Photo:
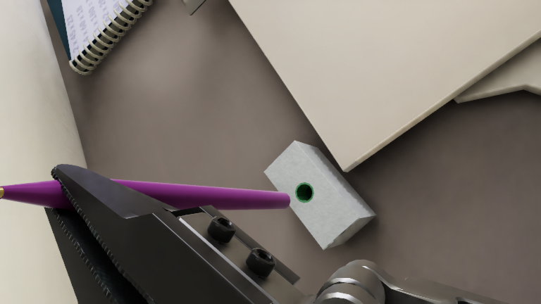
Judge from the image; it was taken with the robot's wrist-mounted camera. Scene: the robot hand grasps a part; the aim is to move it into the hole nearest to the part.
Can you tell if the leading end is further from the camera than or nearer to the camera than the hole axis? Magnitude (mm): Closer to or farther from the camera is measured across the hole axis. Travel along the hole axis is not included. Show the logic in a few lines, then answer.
Leading end at (282, 200), hole at (304, 192)
Gap along the axis ≈ 30.4 mm
Pushed straight in, it lands at (307, 200)
Its miss has a component of 2.8 px nearer to the camera
Scale that way ≈ 1.62 px/mm
Offset = 2.8 / 1.62 = 1.7 mm
Final answer: 1.7 mm nearer

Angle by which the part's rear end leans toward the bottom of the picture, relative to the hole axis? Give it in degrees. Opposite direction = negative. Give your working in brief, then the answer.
Leading end at (282, 200)
50 mm back along its center line: (222, 198)
If it were straight, that would be at (221, 201)
The difference has a component of 2.9 px toward the top of the picture
At about 2.68 px/mm, that's 2.9 / 2.68 = 1.1 mm
Its rear end leans asin(1.1 / 50) = 1° that way, so its leading end points toward the bottom of the picture
Final answer: -1

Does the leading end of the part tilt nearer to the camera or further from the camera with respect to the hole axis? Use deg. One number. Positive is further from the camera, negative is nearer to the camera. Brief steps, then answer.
If it were straight, the part would be seen about 27° from end-on
It's seen about 27° from end-on
Its rear end leans 27 - 27 = 0°
Final answer: 0

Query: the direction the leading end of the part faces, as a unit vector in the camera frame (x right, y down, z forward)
[0.48, 0.13, 0.87]

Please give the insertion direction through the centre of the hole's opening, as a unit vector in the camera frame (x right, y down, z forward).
[0.49, 0.11, 0.87]

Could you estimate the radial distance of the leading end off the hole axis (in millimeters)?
4.7
